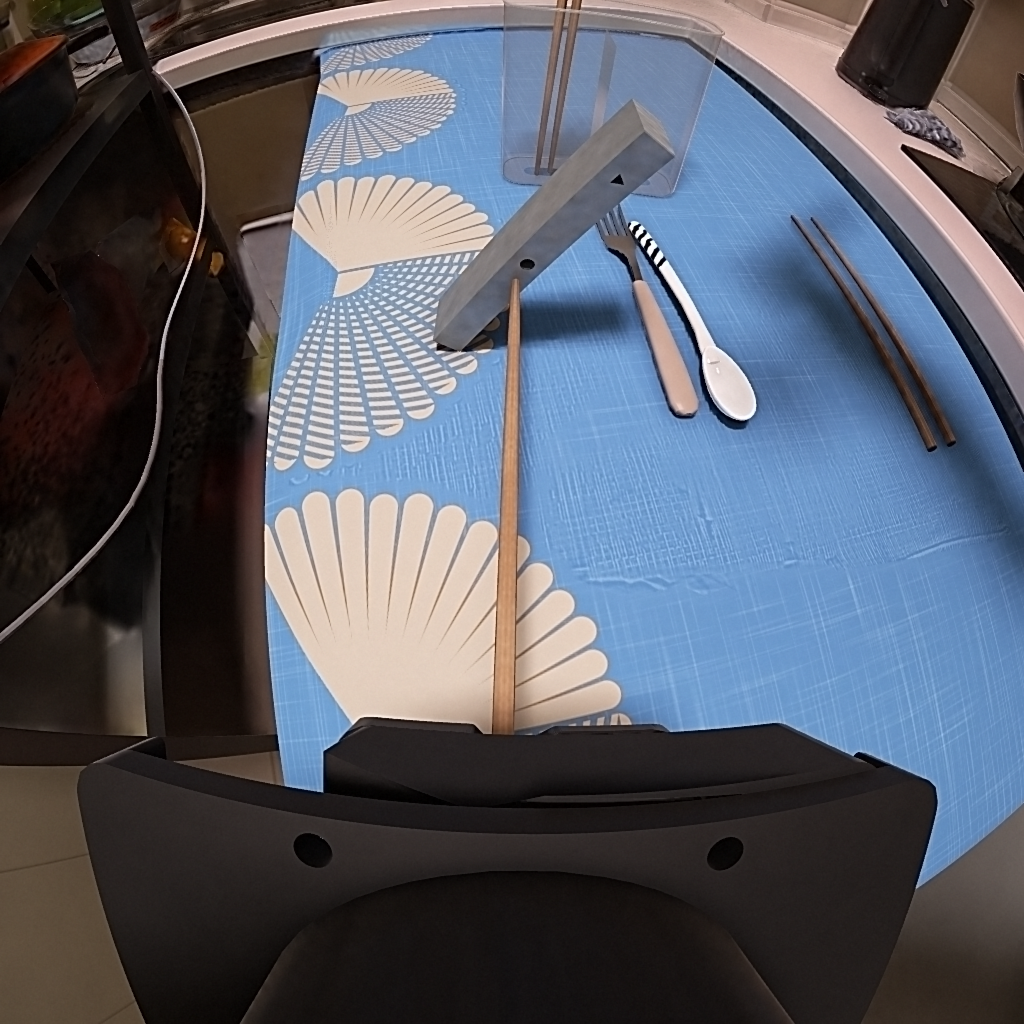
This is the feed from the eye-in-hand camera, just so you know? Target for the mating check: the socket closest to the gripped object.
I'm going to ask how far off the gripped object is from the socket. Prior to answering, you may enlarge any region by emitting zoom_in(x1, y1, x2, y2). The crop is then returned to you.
zoom_in(470, 240, 570, 340)
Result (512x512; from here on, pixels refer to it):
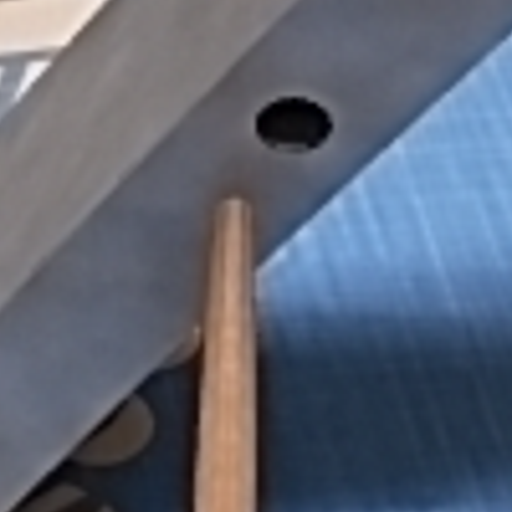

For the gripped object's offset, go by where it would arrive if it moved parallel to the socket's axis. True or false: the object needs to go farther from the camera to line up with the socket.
False

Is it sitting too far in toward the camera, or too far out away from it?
Too far out away from it

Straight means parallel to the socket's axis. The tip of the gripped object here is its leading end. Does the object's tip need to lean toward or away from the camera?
It needs to lean toward the camera.

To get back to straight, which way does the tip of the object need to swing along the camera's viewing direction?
Toward the camera

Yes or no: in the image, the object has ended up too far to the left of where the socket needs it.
Yes

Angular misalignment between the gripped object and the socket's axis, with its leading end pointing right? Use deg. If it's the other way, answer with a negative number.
0.0

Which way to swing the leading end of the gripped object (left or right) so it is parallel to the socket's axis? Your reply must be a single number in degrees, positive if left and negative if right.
0.0

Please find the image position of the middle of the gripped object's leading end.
[234, 207]

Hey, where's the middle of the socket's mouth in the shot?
[293, 125]

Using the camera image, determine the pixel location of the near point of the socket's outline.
[294, 97]

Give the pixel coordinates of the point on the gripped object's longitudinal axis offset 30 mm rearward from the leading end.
[227, 425]

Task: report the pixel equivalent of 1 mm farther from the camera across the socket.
8.3

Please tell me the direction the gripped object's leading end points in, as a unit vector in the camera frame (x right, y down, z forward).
[0.02, -0.89, 0.45]

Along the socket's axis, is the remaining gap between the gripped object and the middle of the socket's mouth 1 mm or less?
Yes

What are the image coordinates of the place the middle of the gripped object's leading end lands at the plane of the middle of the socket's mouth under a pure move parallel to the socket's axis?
[234, 205]

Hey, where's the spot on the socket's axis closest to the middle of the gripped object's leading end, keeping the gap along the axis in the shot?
[293, 127]

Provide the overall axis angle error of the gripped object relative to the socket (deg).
4.6°
